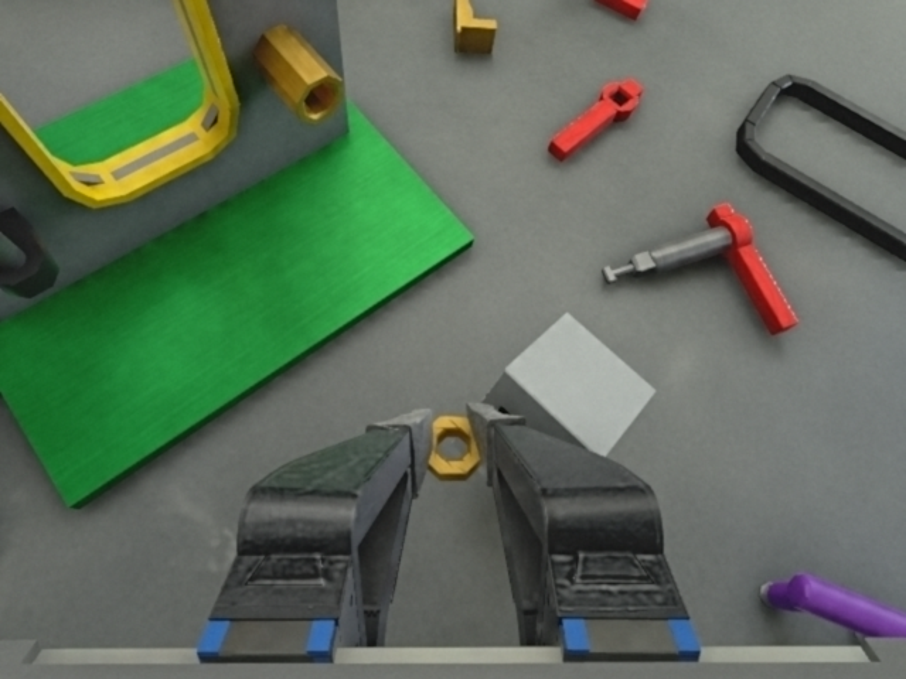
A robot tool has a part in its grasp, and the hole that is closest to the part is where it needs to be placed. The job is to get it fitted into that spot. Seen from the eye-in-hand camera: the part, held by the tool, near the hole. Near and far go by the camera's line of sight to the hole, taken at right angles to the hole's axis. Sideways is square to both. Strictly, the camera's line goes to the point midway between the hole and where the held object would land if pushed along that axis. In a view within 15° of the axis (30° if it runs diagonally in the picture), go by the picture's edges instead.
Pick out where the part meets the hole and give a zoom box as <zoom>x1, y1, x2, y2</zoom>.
<zoom>420, 290, 600, 470</zoom>
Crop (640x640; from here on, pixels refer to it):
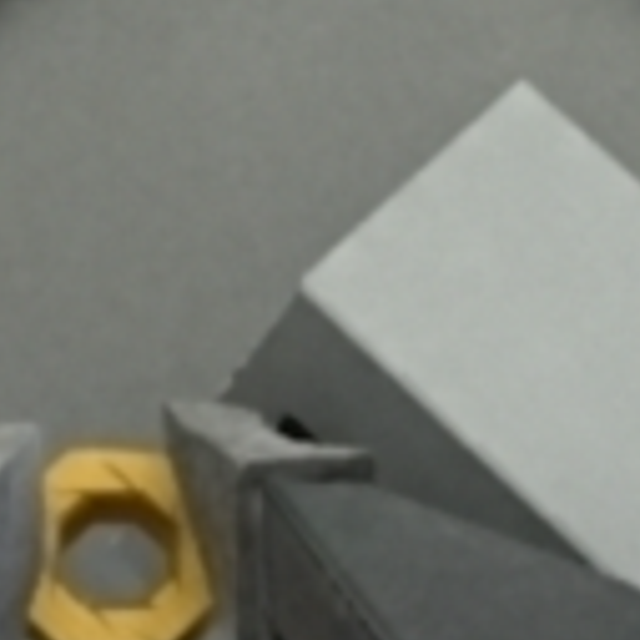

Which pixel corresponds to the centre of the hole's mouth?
(351, 507)

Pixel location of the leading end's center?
(189, 491)

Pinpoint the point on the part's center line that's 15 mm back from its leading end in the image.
(62, 613)

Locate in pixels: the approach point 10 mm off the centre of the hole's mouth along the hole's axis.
(283, 578)

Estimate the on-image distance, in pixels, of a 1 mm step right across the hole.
11.8

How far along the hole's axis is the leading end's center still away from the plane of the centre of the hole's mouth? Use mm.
10 mm

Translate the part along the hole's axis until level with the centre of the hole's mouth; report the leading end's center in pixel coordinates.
(263, 420)

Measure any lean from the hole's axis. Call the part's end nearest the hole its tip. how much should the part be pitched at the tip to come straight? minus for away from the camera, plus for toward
-13°

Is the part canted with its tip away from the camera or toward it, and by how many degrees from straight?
Tip toward the camera, 13°

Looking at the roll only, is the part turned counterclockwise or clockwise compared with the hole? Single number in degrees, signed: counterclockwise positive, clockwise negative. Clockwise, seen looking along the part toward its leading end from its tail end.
12

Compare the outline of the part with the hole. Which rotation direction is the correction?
Clockwise

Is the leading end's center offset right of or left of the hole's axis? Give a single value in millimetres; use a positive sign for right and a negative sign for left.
-11
